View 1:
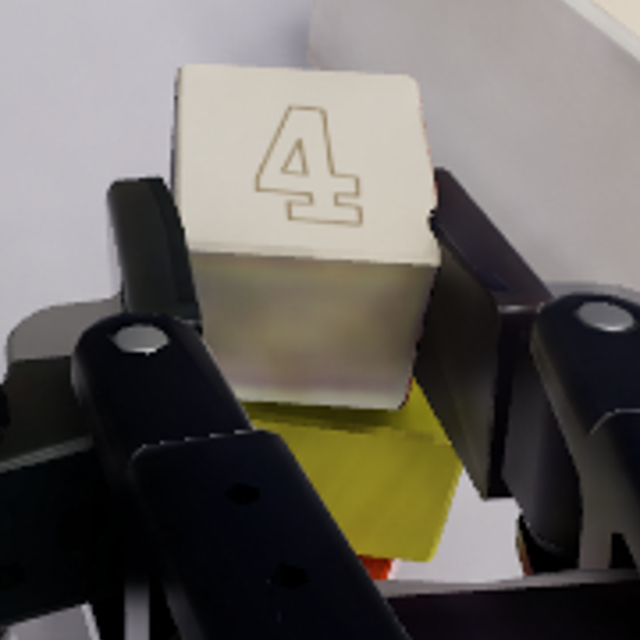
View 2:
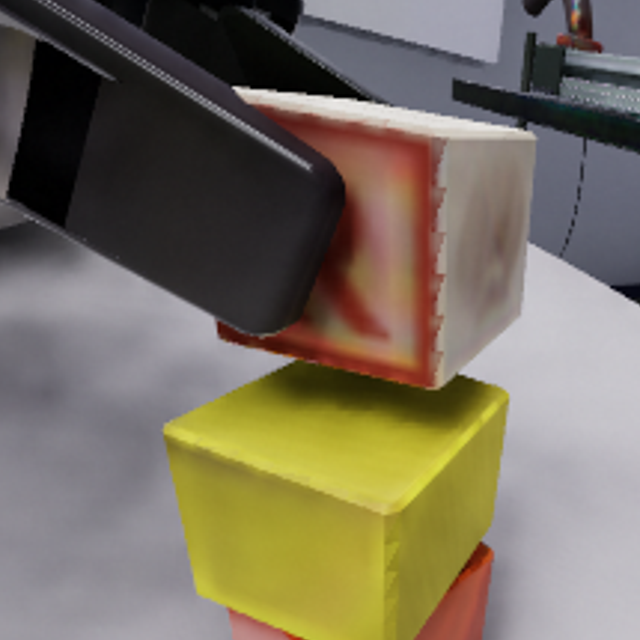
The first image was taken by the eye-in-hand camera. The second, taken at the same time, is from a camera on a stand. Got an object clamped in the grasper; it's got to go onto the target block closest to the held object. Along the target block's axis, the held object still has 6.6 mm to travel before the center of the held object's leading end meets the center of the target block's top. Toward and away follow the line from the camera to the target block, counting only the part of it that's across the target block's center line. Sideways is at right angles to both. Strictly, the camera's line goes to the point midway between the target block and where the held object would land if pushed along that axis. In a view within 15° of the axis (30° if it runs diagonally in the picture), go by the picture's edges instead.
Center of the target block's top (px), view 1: (350, 332)
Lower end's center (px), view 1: (278, 306)
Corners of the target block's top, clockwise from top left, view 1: (241, 234), (457, 259), (475, 445), (229, 414)
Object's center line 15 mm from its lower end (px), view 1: (291, 230)
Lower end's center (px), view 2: (392, 328)
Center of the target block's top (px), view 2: (362, 403)
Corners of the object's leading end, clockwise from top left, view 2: (211, 342), (359, 282), (523, 317), (440, 395)
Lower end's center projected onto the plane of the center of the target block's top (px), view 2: (391, 367)
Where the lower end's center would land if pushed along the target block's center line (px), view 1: (273, 339)

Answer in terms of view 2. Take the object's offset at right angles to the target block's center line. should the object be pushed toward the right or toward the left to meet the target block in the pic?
toward the left

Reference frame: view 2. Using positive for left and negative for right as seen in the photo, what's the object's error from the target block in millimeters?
-3.7 mm

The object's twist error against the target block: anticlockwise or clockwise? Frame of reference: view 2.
The twist error is anticlockwise.

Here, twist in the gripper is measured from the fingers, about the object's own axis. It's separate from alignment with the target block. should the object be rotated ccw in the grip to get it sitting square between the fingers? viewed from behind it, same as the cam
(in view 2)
yes

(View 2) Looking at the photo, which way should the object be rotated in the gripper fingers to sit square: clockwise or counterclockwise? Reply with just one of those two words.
counterclockwise

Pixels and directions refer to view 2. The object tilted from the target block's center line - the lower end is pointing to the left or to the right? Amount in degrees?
2° right

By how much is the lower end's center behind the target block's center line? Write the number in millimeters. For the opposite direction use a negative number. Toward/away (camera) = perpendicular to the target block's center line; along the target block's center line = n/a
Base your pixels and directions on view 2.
9.7

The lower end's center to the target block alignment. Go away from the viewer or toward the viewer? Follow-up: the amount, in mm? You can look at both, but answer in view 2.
9.7 mm toward
